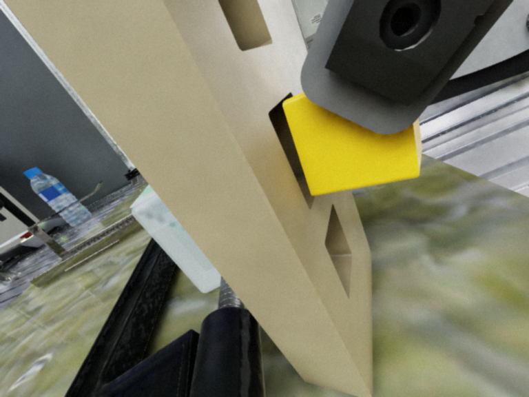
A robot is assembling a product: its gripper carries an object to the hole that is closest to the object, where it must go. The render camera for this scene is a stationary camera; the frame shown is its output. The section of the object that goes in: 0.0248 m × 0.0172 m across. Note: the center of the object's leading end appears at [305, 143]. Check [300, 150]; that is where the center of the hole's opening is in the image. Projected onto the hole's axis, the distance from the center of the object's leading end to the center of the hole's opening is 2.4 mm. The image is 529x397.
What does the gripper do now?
Roll the object 8 deg counterclockwise, as seen from its back end. Then slide it straight in.
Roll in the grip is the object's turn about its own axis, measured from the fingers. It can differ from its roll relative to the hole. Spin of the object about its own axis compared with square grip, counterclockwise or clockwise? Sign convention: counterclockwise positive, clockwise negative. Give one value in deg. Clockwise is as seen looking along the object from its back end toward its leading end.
-5
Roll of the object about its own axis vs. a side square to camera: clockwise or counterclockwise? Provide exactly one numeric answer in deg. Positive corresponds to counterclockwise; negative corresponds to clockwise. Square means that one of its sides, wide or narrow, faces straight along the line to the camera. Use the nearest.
+12
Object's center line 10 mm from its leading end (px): [343, 133]
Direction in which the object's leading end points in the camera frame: [-0.85, 0.15, 0.50]
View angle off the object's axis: 73 deg
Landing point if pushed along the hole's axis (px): [297, 146]
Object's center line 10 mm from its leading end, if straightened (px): [343, 132]
